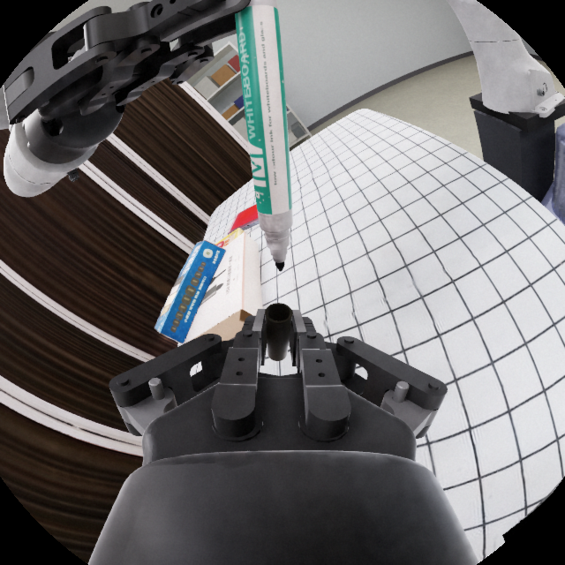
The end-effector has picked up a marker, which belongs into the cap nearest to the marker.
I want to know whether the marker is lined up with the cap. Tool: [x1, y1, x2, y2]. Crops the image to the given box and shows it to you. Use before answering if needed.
[200, 240, 340, 380]
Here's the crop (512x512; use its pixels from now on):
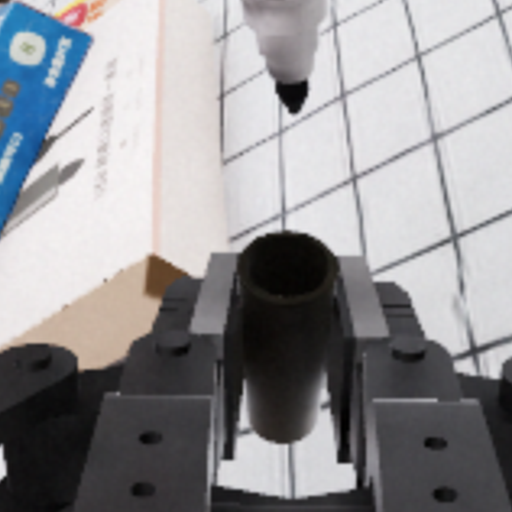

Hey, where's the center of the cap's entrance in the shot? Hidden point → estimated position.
(287, 264)

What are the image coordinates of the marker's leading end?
(294, 113)

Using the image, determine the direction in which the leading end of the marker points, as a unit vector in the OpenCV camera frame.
[0.07, 0.75, 0.66]

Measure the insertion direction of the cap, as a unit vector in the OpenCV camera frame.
[-0.04, 0.76, 0.64]

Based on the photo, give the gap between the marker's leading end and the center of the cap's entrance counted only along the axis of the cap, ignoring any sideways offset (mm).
22.8

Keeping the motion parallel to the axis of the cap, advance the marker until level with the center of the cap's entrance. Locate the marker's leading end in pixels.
(290, 224)

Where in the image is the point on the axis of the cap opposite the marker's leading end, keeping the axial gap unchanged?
(291, 152)

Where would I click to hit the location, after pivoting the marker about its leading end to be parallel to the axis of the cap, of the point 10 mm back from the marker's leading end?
(297, 56)

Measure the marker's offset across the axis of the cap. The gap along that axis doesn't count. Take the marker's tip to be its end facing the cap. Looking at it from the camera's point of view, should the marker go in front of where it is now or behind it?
front

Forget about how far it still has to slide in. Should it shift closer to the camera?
Yes

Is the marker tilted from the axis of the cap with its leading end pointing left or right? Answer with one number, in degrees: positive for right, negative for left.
6

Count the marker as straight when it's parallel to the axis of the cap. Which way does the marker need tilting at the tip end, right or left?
Left

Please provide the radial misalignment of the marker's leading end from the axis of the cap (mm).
9.0
